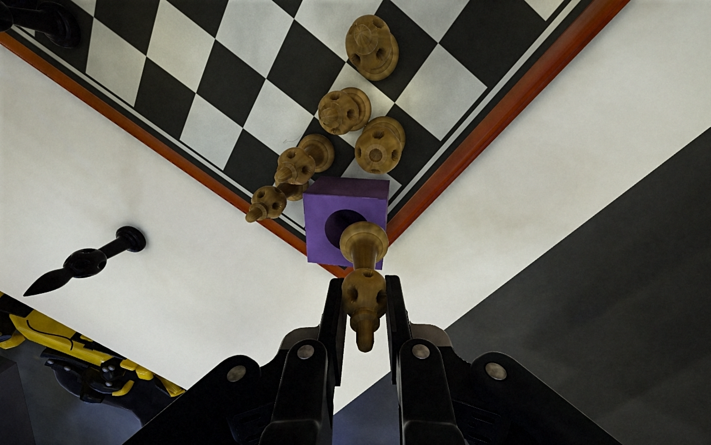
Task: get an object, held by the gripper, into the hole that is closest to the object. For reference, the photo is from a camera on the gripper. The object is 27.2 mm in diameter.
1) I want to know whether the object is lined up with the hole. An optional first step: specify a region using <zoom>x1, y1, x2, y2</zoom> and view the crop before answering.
<zoom>240, 180, 490, 430</zoom>
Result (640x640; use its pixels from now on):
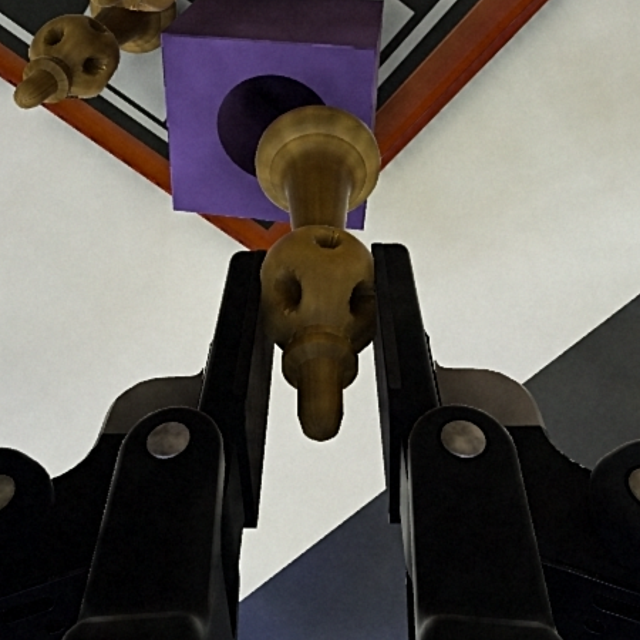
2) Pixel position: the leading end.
(317, 155)
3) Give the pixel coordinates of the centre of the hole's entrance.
(274, 130)
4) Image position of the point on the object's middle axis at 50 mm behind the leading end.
(319, 329)
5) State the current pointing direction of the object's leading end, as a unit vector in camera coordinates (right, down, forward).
[0.02, -0.48, 0.87]
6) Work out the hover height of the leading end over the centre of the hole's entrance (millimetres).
19 mm
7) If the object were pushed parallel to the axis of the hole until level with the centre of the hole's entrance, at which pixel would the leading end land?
(327, 118)
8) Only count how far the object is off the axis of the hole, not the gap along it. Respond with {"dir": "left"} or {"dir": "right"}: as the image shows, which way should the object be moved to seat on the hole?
{"dir": "left"}
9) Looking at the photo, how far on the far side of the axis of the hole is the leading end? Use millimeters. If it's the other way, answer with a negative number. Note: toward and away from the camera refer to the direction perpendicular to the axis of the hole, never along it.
-8
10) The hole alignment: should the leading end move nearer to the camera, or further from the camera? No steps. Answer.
further
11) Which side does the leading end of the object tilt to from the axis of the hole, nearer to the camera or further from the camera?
nearer
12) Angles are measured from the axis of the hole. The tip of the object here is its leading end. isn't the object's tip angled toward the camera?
yes
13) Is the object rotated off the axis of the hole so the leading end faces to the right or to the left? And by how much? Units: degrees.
left, 9°
